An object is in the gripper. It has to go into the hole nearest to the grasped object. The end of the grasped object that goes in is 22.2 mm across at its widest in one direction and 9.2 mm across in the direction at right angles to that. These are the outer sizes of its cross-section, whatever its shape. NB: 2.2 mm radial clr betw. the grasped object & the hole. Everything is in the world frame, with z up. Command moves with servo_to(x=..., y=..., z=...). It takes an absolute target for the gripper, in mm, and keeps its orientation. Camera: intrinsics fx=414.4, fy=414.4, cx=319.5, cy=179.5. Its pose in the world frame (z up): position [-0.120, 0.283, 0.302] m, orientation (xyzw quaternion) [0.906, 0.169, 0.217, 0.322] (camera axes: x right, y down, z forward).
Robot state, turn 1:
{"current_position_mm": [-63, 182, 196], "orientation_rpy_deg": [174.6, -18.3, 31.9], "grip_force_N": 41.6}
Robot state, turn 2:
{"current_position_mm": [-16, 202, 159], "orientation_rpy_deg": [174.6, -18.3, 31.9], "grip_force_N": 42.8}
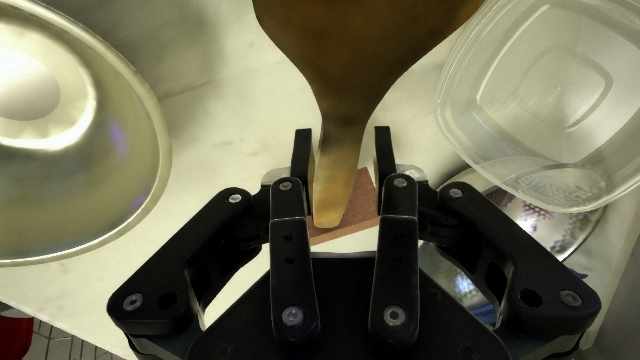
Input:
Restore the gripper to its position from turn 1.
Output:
servo_to(x=-63, y=182, z=196)
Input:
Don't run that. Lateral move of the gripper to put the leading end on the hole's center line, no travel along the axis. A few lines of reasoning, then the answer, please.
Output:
Now at [-16, 202, 159]
Move by [1, 4, -6]
x: -16 + 1 = -15
y: 202 + 4 = 206
z: 159 - 6 = 153
=> servo_to(x=-15, y=206, z=153)
